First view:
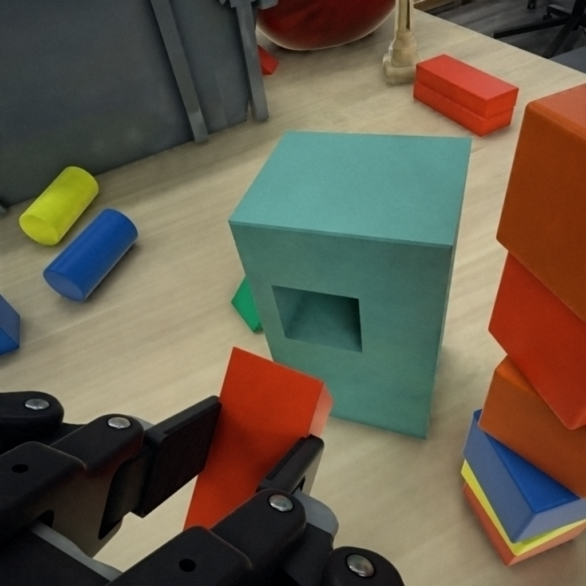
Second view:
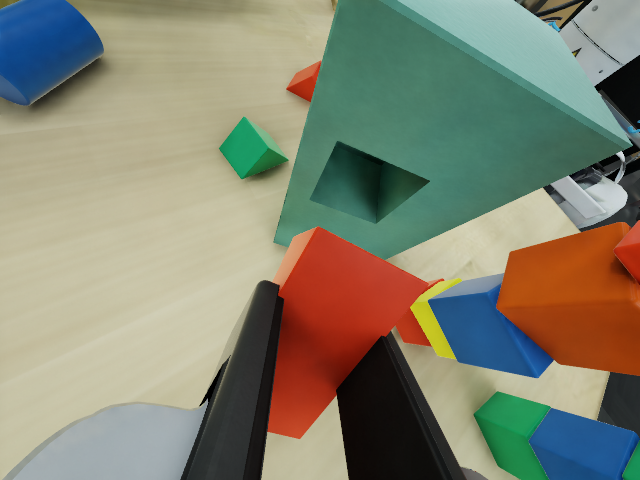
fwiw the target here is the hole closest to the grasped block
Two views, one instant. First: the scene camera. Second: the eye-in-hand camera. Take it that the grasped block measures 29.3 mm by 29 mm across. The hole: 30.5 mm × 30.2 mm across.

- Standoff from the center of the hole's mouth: 26.0 mm
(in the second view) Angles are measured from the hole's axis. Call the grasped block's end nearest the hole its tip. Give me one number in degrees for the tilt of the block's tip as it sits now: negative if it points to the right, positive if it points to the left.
-14°
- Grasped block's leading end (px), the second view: (349, 255)
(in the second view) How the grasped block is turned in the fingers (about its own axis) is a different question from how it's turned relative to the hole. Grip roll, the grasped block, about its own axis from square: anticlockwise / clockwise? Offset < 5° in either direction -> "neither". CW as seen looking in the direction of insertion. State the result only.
neither
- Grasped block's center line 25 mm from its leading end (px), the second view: (312, 343)
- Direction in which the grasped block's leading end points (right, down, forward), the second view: [0.40, -0.90, 0.17]
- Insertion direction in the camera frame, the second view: [0.20, -0.88, 0.42]
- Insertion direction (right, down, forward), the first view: [0.33, -0.73, 0.60]
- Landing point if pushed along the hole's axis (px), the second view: (360, 183)
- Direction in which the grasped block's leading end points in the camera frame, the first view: [0.40, -0.86, 0.31]
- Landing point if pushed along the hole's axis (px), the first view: (311, 313)
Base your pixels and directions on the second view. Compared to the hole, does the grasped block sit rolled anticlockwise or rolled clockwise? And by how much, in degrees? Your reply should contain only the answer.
5° clockwise
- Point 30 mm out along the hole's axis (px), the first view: (290, 392)
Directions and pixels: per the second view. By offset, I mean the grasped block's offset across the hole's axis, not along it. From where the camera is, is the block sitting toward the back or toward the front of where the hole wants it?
front
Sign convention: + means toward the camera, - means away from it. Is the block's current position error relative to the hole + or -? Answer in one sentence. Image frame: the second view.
The error is +.
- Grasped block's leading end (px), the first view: (286, 375)
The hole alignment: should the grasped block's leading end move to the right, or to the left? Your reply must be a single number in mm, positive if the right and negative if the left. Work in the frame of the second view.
0.7
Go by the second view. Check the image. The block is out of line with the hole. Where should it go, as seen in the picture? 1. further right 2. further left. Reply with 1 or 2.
1
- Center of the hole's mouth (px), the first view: (318, 320)
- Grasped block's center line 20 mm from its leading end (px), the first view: (260, 435)
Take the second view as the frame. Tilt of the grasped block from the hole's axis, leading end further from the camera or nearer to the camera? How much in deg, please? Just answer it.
13° nearer
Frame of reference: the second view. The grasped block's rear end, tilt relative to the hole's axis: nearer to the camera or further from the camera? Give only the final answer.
Further
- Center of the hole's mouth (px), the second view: (361, 191)
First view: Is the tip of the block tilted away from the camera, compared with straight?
No
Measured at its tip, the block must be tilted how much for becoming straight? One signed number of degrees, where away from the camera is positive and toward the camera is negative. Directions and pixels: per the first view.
+19°
